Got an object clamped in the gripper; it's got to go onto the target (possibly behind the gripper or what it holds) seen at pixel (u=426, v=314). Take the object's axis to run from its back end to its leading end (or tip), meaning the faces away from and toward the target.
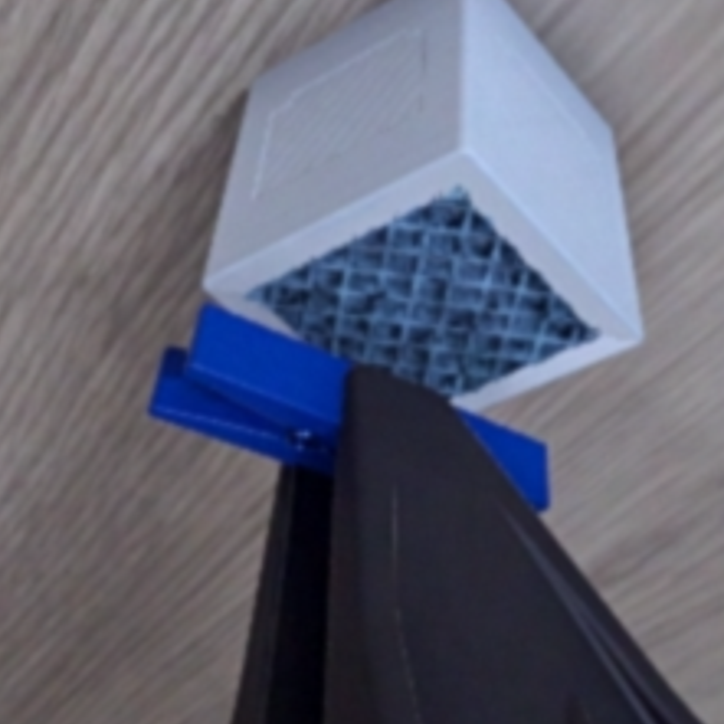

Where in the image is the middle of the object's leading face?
(366, 394)

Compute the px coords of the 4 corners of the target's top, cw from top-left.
(193, 285), (467, 144), (650, 343), (393, 449)

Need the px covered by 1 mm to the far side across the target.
5.5

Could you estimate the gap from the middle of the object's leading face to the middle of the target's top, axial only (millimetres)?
11.6 mm

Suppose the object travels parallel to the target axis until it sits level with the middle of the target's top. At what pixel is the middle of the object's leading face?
(373, 311)

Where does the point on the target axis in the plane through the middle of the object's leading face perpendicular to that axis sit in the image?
(422, 397)

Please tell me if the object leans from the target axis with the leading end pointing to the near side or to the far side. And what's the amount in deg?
near side, 3°

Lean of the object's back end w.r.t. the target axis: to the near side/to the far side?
far side

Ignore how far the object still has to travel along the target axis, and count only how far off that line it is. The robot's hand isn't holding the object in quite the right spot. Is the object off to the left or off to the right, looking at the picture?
It's off to the left.

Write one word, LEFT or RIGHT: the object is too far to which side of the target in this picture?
LEFT
